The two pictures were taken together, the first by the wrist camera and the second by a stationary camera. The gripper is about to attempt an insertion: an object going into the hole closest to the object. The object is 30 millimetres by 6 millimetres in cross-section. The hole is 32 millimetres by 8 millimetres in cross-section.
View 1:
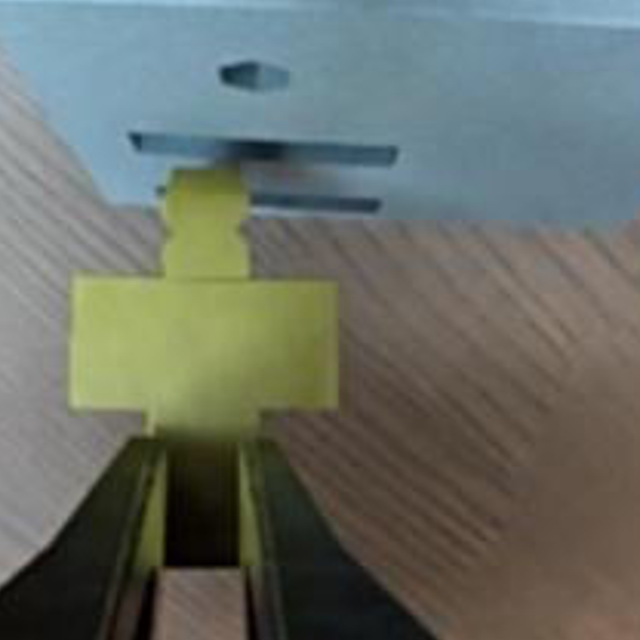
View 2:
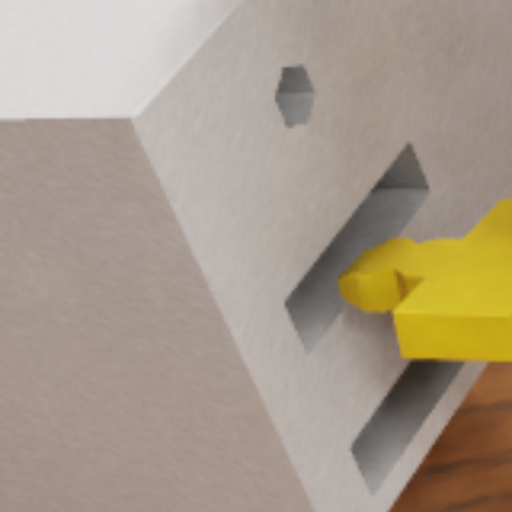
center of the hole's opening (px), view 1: (262, 150)
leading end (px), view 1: (204, 169)
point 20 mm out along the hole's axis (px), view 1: (249, 317)
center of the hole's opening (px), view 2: (360, 245)
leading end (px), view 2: (352, 274)
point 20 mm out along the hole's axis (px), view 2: (500, 246)
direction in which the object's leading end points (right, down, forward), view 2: [-0.92, 0.02, 0.40]
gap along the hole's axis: 3 mm
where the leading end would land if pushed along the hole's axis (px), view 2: (331, 273)
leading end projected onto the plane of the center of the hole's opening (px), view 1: (207, 145)
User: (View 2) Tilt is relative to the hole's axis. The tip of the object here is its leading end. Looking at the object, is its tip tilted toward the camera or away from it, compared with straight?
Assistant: toward
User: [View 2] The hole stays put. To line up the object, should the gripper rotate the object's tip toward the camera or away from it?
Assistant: Rotate the tip 6° away from the camera.
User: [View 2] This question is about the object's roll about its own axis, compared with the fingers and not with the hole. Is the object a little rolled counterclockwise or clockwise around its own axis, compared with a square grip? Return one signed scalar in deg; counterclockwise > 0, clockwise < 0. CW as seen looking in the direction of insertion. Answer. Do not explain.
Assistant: -7
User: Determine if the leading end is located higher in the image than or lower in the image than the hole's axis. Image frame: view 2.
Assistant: lower
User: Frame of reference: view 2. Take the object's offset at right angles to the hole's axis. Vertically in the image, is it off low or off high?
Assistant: Low
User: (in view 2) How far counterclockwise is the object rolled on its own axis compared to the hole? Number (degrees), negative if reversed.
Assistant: -12
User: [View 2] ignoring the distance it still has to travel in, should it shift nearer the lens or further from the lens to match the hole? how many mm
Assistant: further from the lens, 6 mm
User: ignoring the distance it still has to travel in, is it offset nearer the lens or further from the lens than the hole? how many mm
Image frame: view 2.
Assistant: nearer the lens, 6 mm
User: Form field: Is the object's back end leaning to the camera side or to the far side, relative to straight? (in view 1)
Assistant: The back end leans 3° to the far side.
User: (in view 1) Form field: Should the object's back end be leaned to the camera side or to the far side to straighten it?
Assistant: The back end should be leaned 3° to the camera side.
